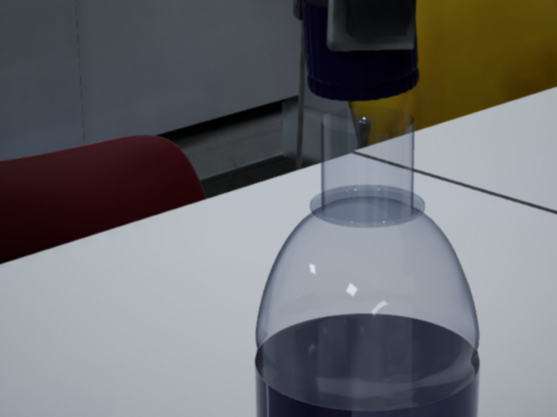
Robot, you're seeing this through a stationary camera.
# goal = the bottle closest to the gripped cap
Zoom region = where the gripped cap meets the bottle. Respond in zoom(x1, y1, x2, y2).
zoom(230, 0, 480, 250)
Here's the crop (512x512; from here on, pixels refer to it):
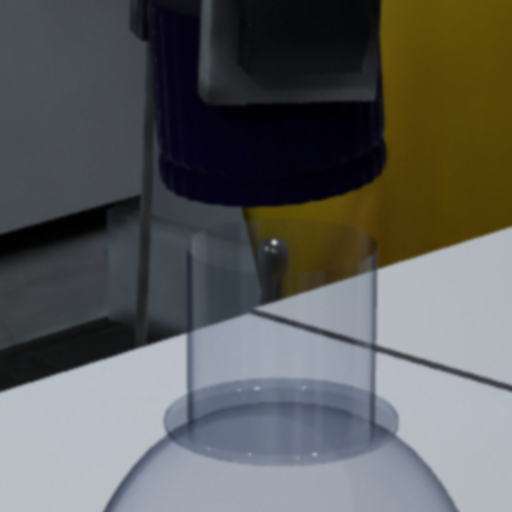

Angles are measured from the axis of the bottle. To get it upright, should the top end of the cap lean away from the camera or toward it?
away

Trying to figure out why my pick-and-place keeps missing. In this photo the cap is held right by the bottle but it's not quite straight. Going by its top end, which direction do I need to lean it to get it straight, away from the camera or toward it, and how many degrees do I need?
Away from the camera, 3°

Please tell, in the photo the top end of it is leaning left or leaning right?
left

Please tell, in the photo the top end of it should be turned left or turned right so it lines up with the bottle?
right

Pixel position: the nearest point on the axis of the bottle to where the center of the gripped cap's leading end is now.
(281, 192)

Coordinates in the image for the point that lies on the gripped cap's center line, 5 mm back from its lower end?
(270, 136)

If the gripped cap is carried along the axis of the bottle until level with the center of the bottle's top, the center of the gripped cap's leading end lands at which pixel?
(272, 391)

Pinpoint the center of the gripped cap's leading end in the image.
(273, 173)

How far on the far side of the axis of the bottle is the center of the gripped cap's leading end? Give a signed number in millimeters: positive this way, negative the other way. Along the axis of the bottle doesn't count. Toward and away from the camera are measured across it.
+9.3

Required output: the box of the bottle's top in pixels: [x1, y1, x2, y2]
[165, 377, 396, 455]

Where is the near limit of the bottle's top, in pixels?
(281, 456)

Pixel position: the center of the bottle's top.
(281, 415)

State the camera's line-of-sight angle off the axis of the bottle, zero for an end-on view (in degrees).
70°

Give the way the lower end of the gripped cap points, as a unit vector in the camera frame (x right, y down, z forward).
[0.08, 0.92, 0.38]

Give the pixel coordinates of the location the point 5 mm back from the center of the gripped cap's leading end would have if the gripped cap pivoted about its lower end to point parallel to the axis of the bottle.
(273, 136)
